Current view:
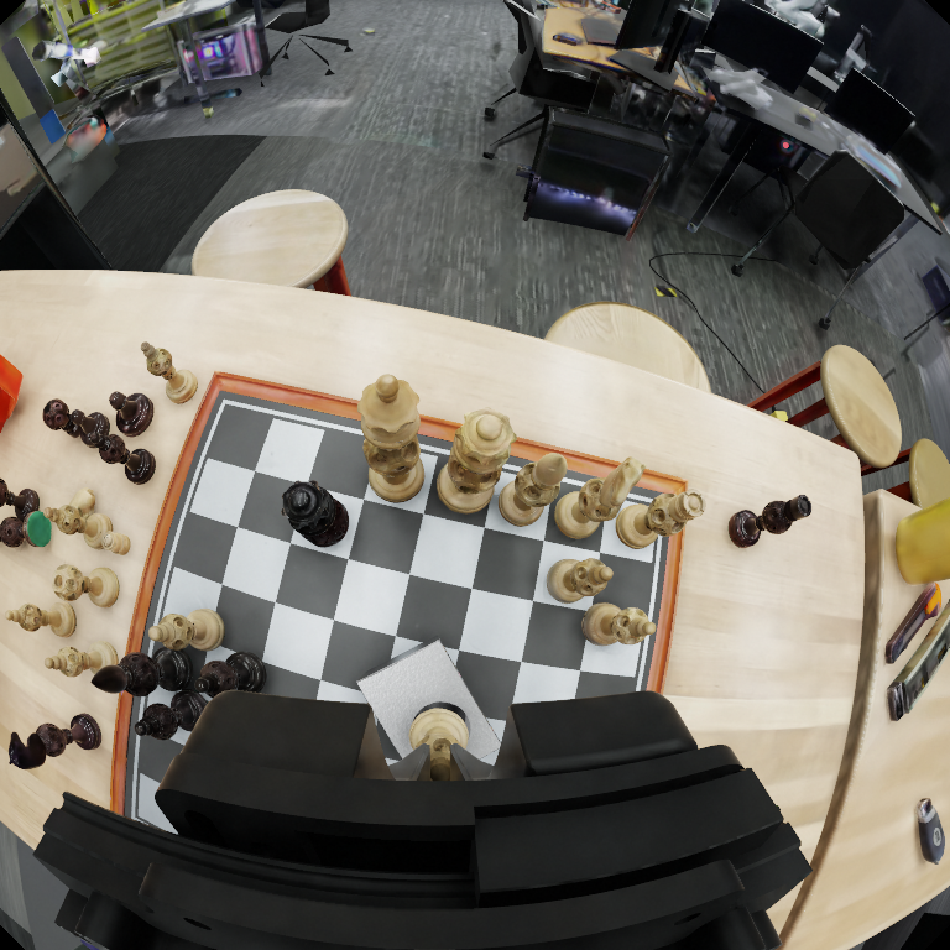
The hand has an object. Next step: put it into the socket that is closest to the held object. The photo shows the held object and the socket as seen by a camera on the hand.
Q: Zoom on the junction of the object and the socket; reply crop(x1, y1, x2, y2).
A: crop(370, 680, 510, 820)
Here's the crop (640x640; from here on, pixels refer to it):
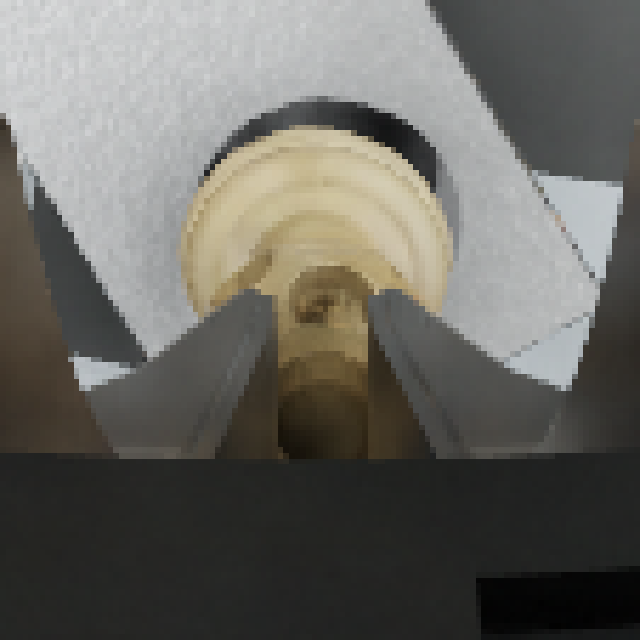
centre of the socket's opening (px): (326, 226)
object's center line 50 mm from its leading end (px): (320, 375)
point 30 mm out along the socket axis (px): (337, 301)
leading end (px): (314, 255)

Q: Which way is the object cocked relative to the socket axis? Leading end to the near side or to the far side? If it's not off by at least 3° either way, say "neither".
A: far side

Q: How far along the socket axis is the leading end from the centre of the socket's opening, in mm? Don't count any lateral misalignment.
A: Hard to tell at this size: probably 1 to 26 mm. A closer look would help.

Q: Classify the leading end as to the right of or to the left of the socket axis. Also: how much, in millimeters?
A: left, 2 mm

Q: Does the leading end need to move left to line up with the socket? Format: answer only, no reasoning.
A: no
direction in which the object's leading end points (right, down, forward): [-0.09, 0.36, 0.93]

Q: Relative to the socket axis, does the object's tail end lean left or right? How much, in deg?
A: left, 1°
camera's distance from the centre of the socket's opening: 24.4 cm
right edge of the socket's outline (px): (463, 210)
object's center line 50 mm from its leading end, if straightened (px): (333, 411)
